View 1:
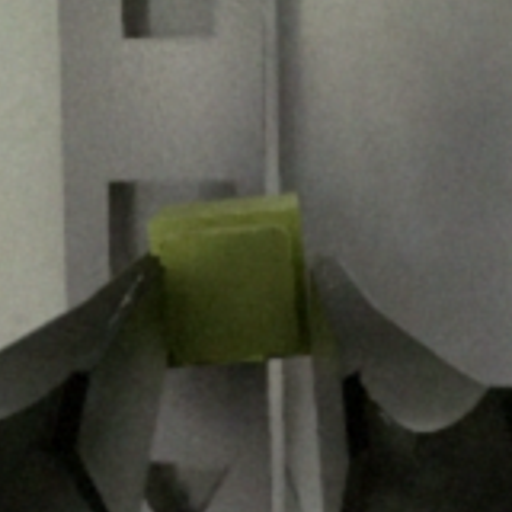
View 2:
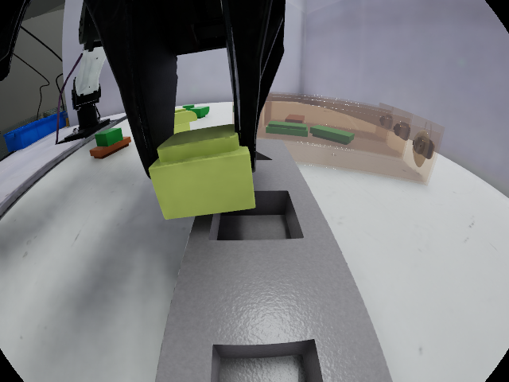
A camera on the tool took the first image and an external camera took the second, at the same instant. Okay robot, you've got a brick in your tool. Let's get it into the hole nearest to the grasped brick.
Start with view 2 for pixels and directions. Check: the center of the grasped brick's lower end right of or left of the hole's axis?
Left

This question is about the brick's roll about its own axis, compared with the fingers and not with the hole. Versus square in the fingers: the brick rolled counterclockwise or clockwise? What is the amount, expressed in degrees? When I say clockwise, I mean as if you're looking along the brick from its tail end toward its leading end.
5 degrees counterclockwise

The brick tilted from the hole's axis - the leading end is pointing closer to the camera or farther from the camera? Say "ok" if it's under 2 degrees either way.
Closer

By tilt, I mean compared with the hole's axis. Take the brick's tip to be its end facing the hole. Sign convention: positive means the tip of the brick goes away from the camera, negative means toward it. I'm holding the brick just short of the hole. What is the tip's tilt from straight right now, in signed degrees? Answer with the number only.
-3

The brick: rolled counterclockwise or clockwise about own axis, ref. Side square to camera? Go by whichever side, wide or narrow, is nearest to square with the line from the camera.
Clockwise

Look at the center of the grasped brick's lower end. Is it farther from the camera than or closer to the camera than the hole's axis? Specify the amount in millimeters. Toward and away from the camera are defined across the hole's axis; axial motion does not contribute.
4.5 mm farther

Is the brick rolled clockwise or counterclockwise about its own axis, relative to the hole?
Counterclockwise

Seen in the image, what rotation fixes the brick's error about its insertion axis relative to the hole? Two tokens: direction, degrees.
clockwise 4
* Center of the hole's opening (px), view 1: (172, 245)
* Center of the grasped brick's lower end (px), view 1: (235, 265)
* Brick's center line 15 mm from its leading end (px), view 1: (231, 283)
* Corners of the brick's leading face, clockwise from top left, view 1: (162, 205), (296, 193), (307, 324), (175, 335)
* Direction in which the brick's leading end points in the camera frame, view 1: [-0.01, -0.08, 1.00]
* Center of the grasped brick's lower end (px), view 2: (211, 192)
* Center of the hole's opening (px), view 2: (254, 211)
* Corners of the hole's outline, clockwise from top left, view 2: (218, 191), (287, 190), (304, 238), (208, 240)
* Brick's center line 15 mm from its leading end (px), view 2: (204, 157)
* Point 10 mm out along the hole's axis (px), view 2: (255, 189)
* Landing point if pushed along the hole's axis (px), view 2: (213, 207)
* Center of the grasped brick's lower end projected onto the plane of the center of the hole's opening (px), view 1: (239, 258)
